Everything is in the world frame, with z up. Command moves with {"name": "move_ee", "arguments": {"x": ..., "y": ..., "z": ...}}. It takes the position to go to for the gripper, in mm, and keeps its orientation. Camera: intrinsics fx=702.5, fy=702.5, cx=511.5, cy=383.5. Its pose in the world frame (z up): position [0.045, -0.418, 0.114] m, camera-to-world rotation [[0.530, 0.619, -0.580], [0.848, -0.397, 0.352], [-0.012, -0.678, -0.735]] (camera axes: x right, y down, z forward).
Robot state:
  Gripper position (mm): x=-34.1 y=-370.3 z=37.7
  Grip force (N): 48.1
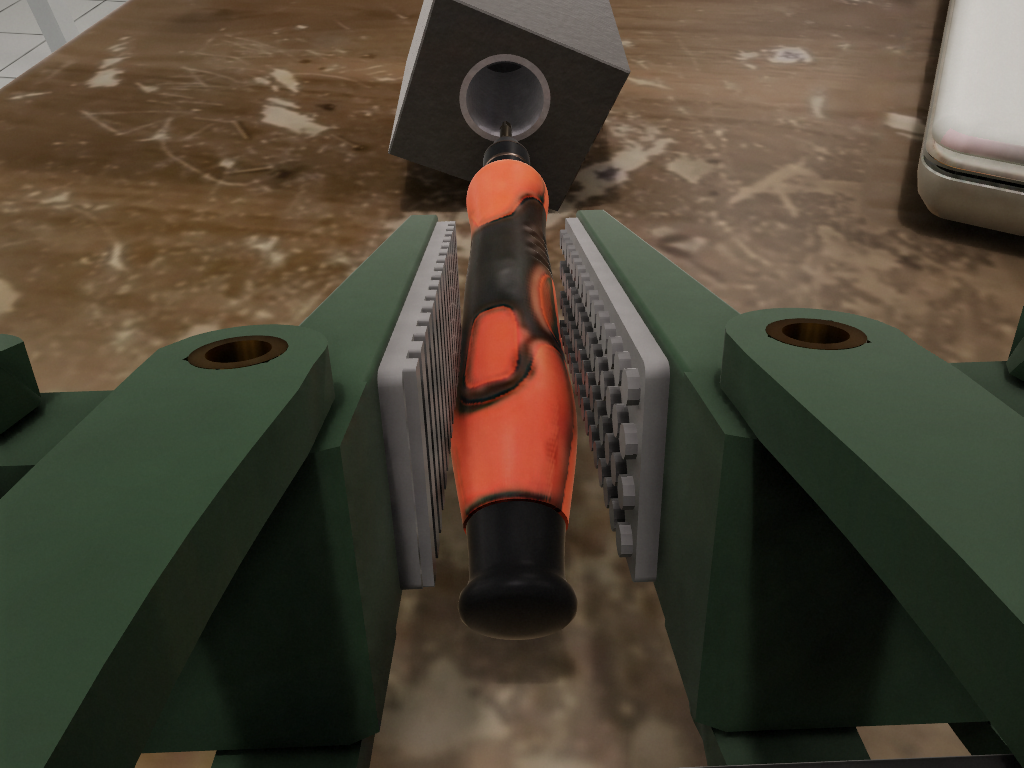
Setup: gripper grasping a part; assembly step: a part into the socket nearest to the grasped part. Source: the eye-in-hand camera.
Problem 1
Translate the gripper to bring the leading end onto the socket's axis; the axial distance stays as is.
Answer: {"name": "move_ee", "arguments": {"x": -34.1, "y": -370.3, "z": 41.9}}
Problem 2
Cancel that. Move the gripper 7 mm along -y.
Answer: {"name": "move_ee", "arguments": {"x": -34.1, "y": -377.3, "z": 37.7}}
